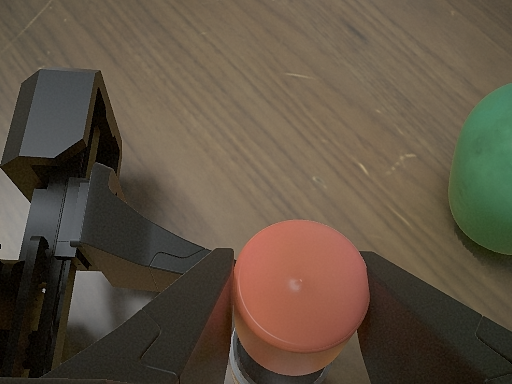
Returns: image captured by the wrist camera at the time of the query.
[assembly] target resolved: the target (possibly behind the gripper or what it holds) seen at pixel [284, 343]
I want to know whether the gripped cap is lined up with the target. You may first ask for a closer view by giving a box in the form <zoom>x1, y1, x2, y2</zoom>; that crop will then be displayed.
<zoom>150, 154, 380, 384</zoom>
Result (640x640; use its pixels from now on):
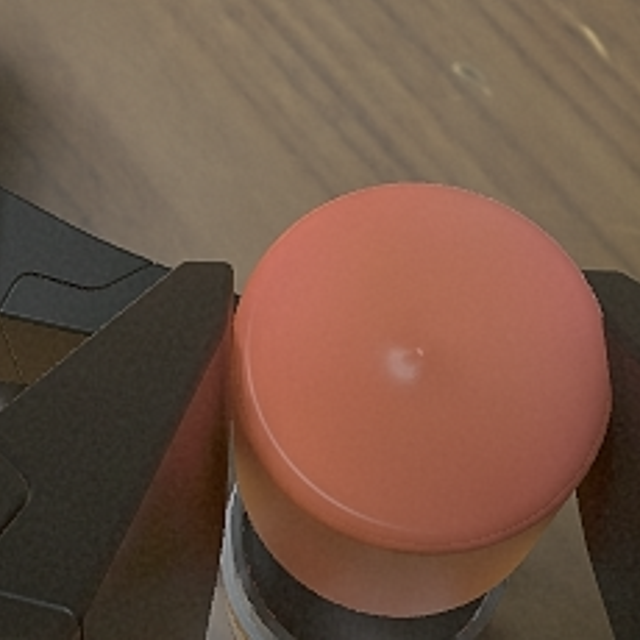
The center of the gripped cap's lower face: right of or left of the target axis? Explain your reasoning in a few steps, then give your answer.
Leading end at x=395, y=447, target at x=373, y=525
Gap along the axis ≈ 4.3 mm
Pushed straight on, it lands at x=389, y=456
Its miss has a component of 18.6 px right
Scale that way ≈ 11.45 px/mm
Offset = 18.6 / 11.45 = 1.6 mm
Answer: Right
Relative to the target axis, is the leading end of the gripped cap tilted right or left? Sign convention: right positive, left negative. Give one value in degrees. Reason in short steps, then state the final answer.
Leading end at x=395, y=447
20 mm back along its center line: x=416, y=372
If it were straight, that would be at x=424, y=399
The difference has a component of 6.3 px left
At about 13.85 px/mm, that's 6.3 / 13.85 = 0.5 mm
Its top leans asin(0.5 / 20) = 1° that way, so its leading end points right
Answer: 1
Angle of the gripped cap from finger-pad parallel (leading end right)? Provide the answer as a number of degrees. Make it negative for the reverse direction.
1
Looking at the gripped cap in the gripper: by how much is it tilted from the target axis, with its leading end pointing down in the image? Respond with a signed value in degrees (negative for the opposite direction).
6
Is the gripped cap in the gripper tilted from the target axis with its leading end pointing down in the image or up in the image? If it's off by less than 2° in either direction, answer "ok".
Down
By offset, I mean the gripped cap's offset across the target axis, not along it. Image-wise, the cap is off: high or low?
High
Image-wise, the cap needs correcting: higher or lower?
Lower
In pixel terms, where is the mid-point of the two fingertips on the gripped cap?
x=368, y=327
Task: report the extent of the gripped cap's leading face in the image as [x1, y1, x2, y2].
[234, 296, 555, 617]
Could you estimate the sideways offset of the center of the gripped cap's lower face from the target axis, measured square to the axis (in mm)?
6.1
